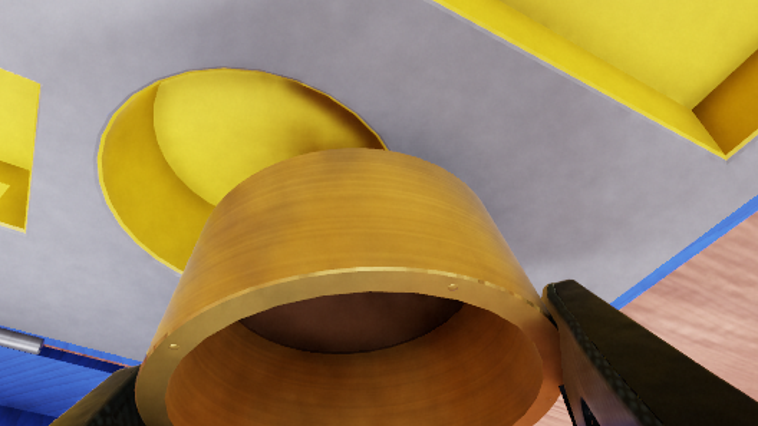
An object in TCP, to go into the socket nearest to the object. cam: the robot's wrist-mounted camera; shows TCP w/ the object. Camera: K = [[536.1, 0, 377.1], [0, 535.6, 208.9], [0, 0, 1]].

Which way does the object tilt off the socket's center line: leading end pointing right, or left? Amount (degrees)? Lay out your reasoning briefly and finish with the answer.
Leading end at (349, 263)
20 mm back along its center line: (357, 367)
If it were straight, that would be at (342, 367)
The difference has a component of 14.4 px right
At about 6.81 px/mm, that's 14.4 / 6.81 = 2.1 mm
Its tail end leans asin(2.1 / 20) = 6° that way, so its leading end points left
=> Left, 6°

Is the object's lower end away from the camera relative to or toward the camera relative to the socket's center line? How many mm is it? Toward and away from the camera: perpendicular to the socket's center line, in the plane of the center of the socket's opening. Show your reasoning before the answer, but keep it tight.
Leading end at (349, 263), socket at (255, 205)
Gap along the axis ≈ 15.9 mm
Pushed straight in, it lands at (354, 201)
Its miss has a component of 20.9 px toward the camera
Scale that way ≈ 3.72 px/mm
Offset = 20.9 / 3.72 = 5.6 mm
=> Toward, 5.6 mm

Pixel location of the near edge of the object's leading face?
(382, 146)

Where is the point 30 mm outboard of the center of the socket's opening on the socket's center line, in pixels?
(219, 336)

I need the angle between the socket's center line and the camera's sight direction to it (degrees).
44°

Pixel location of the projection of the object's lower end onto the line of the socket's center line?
(238, 267)
